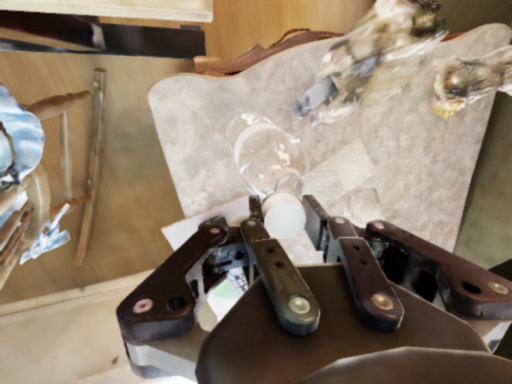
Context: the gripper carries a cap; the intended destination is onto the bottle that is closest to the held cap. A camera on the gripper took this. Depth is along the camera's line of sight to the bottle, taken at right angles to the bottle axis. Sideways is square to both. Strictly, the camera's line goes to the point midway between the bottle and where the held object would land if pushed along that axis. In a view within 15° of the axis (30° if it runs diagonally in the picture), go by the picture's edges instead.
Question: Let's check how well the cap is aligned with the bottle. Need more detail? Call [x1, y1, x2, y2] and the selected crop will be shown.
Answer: [210, 140, 330, 260]
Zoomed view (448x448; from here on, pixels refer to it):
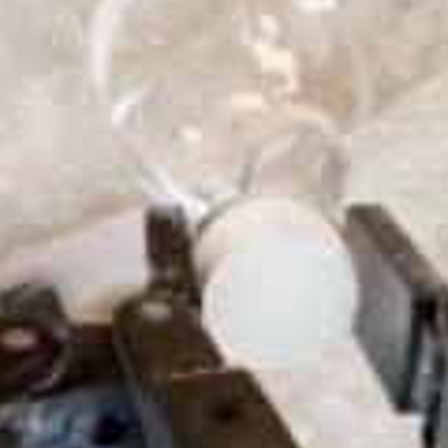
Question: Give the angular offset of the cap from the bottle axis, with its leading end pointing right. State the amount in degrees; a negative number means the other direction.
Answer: 4
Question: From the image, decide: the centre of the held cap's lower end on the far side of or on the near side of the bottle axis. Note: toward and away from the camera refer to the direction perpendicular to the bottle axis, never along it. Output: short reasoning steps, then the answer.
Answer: Leading end at [264, 262], bottle at [298, 176]
Gap along the axis ≈ 17.0 mm
Pushed straight on, it lands at [241, 221]
Its miss has a component of 5.6 px to the far side
Scale that way ≈ 4.26 px/mm
Offset = 5.6 / 4.26 = 1.3 mm
Final answer: Far side
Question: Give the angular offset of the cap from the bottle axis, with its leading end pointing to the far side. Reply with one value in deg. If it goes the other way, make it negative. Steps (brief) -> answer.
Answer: If it were straight, the cap would be seen about 34° from end-on
It's seen about 28° from end-on
Its rear end leans 34 - 28 = 6° to the near side, so its leading end points to the far side
Final answer: 6
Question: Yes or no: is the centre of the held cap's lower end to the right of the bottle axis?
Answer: No
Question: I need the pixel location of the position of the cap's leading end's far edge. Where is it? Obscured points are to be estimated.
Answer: [305, 321]
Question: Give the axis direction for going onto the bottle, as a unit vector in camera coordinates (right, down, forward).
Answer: [-0.19, -0.42, 0.89]
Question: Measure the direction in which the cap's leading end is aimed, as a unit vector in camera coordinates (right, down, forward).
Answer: [-0.07, -0.37, 0.93]
